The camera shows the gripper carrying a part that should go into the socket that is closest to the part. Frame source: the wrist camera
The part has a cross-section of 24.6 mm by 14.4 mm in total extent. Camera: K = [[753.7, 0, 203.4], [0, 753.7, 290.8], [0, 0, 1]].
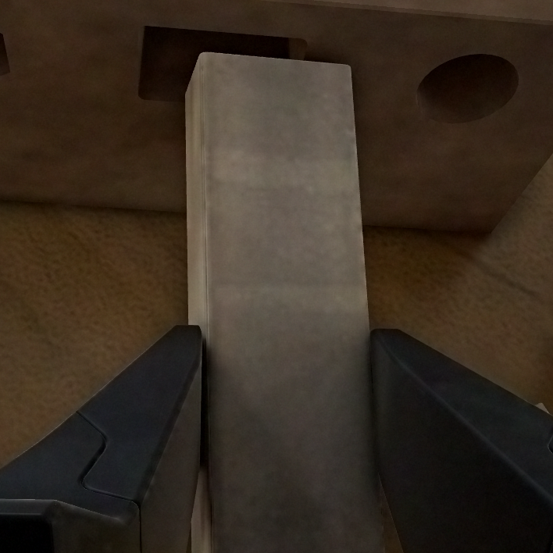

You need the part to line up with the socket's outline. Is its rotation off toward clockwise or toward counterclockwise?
It's off toward clockwise.
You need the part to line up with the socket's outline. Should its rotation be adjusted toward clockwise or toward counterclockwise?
It should be adjusted toward counterclockwise.
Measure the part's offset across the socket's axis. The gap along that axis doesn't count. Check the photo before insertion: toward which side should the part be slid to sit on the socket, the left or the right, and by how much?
The left, 7.7 mm
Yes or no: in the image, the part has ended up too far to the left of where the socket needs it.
No
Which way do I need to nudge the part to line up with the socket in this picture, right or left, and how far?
Left, 7.7 mm
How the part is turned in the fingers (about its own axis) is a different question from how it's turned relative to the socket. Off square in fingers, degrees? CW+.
+11°
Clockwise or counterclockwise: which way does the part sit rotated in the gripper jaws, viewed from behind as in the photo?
Clockwise
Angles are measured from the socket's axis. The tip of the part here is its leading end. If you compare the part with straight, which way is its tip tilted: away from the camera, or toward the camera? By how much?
Toward the camera, 15 degrees
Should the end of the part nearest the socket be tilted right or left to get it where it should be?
right
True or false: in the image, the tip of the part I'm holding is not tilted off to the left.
False
